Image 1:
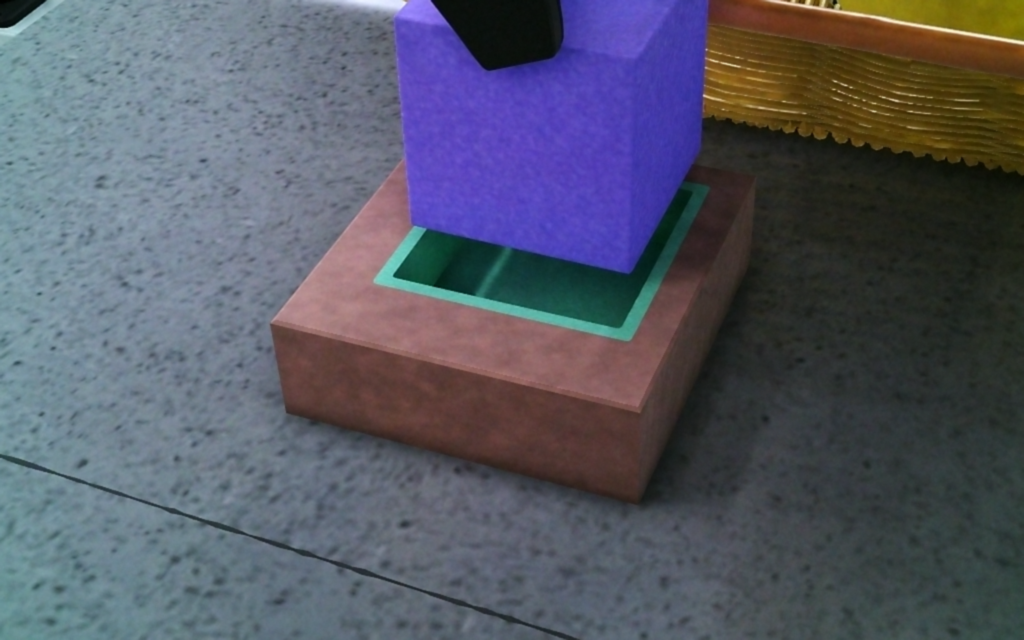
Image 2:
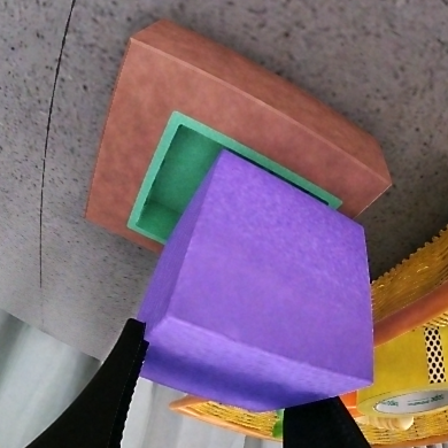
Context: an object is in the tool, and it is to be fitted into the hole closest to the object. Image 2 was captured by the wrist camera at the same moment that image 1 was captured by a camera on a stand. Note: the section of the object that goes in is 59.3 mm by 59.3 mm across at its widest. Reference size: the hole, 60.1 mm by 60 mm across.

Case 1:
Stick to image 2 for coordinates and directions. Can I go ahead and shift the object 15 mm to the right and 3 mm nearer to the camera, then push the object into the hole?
No. That move goes the wrong way. Shift the object 15 mm to the left and 3 mm nearer to the camera. Then push it straight in.
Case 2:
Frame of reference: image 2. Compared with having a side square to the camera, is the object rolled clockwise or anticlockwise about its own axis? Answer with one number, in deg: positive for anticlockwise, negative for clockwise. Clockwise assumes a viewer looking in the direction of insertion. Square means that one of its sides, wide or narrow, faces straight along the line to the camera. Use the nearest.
-24
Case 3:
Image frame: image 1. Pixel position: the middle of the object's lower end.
(560, 187)
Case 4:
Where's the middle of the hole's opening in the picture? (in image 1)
(547, 232)
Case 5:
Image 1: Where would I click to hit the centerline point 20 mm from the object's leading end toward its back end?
(559, 121)
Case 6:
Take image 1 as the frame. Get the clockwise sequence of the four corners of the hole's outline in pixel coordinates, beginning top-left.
(484, 150), (694, 190), (620, 329), (390, 277)
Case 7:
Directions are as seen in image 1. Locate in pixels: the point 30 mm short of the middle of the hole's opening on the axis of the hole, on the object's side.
(544, 133)
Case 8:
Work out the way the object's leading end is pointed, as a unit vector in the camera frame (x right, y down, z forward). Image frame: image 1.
[0.03, 0.77, 0.63]
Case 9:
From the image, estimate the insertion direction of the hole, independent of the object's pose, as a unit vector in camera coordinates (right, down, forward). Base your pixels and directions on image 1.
[0.04, 0.77, 0.64]
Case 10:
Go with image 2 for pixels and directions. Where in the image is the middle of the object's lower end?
(256, 235)
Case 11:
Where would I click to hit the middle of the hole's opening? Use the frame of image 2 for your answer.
(221, 215)
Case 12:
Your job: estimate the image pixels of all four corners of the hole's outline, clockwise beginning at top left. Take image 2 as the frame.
(179, 122), (330, 203), (250, 278), (135, 225)
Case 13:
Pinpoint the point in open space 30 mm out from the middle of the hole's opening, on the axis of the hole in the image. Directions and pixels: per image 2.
(204, 277)
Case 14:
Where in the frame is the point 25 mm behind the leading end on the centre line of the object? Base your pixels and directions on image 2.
(247, 288)
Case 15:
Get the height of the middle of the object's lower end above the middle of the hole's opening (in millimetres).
4
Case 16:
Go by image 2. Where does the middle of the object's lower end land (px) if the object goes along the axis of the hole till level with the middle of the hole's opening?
(258, 228)
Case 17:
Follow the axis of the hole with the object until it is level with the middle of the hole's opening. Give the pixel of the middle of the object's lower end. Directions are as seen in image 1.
(560, 198)
